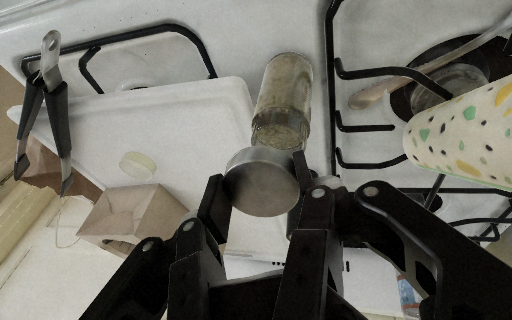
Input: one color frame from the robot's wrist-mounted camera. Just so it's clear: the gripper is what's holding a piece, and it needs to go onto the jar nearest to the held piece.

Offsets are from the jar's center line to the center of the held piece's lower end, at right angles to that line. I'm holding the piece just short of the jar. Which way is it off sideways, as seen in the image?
Left.
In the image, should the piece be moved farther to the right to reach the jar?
Yes
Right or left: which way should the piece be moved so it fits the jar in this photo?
right
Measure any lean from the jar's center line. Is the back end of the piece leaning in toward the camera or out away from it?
toward
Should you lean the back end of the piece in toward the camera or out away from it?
away
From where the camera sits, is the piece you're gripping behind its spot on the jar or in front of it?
In front
